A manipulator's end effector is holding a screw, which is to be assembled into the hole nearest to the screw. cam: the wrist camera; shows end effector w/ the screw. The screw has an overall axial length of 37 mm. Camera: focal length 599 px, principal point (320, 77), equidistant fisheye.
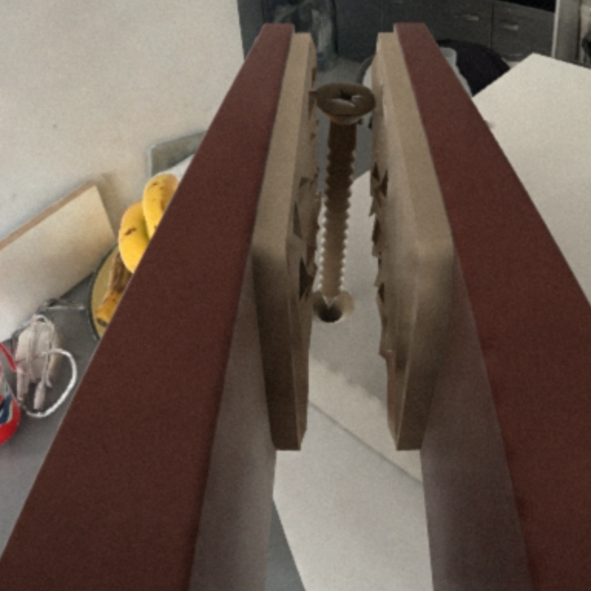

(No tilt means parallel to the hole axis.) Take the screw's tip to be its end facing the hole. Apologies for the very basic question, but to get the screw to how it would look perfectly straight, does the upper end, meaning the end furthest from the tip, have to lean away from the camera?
Yes
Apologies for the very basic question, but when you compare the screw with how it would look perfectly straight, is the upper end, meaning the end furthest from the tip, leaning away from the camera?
No
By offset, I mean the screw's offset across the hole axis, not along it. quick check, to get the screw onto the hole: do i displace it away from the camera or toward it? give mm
away from the camera, 2 mm
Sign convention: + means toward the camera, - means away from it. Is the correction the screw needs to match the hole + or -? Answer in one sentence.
The correction is -.
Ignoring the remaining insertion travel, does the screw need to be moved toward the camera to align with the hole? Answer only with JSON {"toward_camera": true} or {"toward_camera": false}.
{"toward_camera": false}
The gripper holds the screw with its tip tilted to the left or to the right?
The tip is tilted to the left.
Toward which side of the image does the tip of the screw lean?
Left
